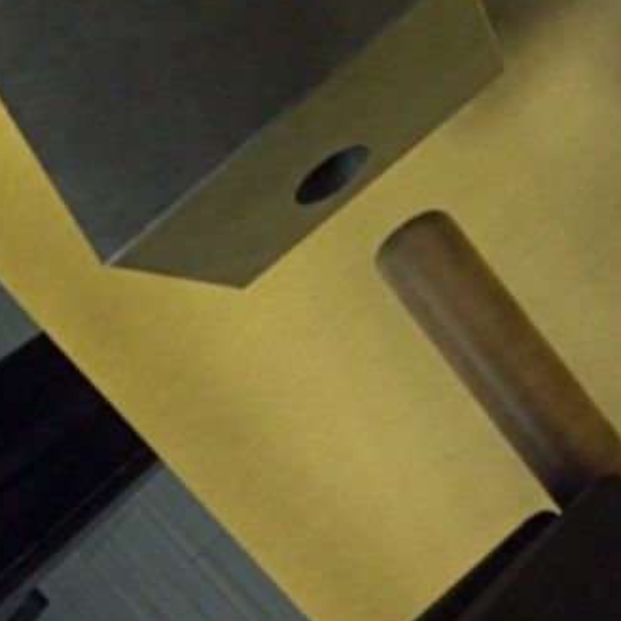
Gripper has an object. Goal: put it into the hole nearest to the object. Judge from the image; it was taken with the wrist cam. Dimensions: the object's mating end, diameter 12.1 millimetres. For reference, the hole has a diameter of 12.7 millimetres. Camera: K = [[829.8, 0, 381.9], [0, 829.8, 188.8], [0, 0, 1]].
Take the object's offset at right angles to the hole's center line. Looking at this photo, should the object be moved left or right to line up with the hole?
It should be moved left.
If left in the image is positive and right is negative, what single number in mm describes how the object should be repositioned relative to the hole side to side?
+3.1 mm
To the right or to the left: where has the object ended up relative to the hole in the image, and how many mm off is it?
To the right, 3.1 mm
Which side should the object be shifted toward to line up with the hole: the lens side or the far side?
the far side
